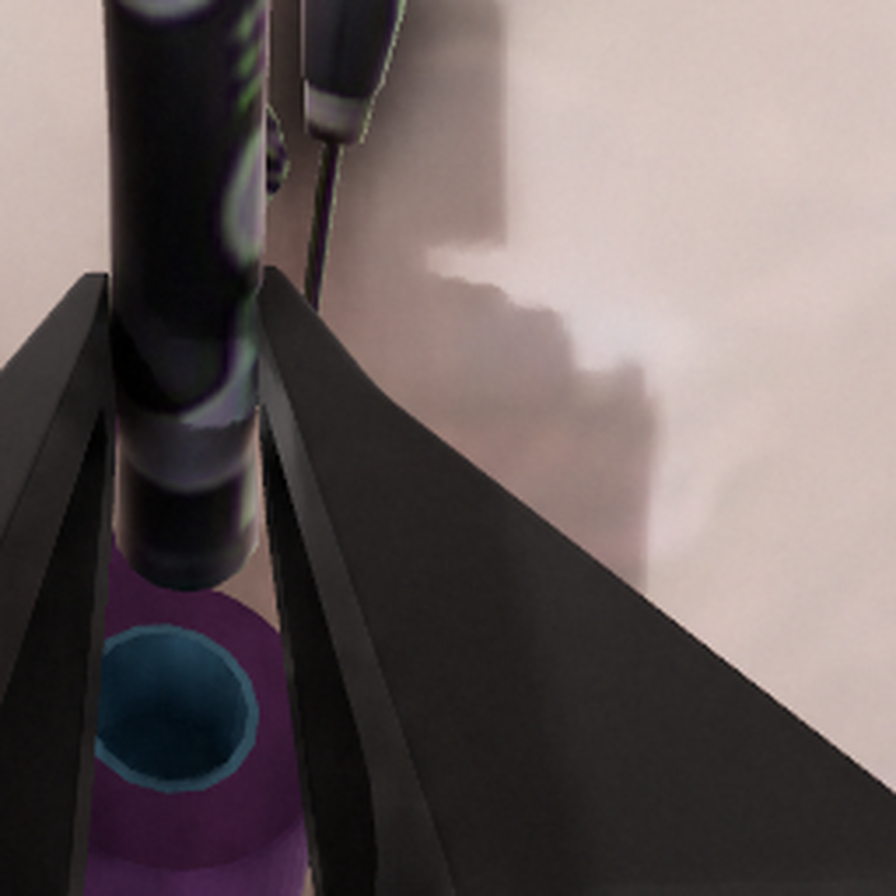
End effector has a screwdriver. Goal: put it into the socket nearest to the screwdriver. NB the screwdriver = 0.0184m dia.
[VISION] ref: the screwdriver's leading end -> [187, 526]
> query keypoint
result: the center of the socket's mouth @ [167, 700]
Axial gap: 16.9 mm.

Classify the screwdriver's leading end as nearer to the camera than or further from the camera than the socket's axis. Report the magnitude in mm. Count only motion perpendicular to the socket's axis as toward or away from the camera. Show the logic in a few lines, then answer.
Leading end at [187, 526], socket at [167, 700]
Gap along the axis ≈ 16.9 mm
Pushed straight in, it lands at [171, 639]
Its miss has a component of 61.0 px further from the camera
Scale that way ≈ 6.88 px/mm
Offset = 61.0 / 6.88 = 8.9 mm
Answer: Further, 8.9 mm
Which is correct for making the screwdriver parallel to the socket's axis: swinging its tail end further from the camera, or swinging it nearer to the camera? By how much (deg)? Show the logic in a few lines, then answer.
If it were straight, the screwdriver would be seen about 51° from end-on
It's seen about 34° from end-on
Its tail end leans 51 - 34 = 17° nearer to the camera, so its leading end points further from the camera
Answer: Further, 17 deg
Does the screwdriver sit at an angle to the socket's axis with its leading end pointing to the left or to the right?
Right
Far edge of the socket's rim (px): [176, 634]
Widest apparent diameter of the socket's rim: 165 px
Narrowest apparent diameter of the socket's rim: 143 px
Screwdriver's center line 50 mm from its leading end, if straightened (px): [237, 153]
